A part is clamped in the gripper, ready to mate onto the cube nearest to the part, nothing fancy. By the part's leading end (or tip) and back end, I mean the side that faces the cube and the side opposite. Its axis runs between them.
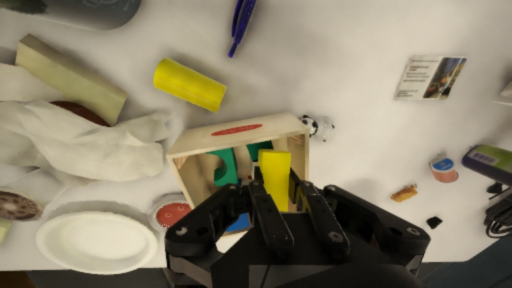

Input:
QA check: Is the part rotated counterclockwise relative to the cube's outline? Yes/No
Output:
No
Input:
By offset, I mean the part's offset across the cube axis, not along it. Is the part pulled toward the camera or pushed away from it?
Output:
pulled
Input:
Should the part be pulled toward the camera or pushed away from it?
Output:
pushed
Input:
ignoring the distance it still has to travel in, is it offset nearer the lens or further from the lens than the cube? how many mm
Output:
nearer the lens, 3.7 mm
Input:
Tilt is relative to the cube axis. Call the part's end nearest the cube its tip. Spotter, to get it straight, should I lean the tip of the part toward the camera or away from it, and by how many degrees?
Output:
Toward the camera, 24°
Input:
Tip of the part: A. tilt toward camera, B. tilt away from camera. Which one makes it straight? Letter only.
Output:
A
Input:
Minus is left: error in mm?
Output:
5.0 mm
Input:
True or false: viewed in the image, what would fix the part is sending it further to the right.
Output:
False
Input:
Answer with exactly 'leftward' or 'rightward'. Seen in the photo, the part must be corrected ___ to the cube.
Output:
leftward
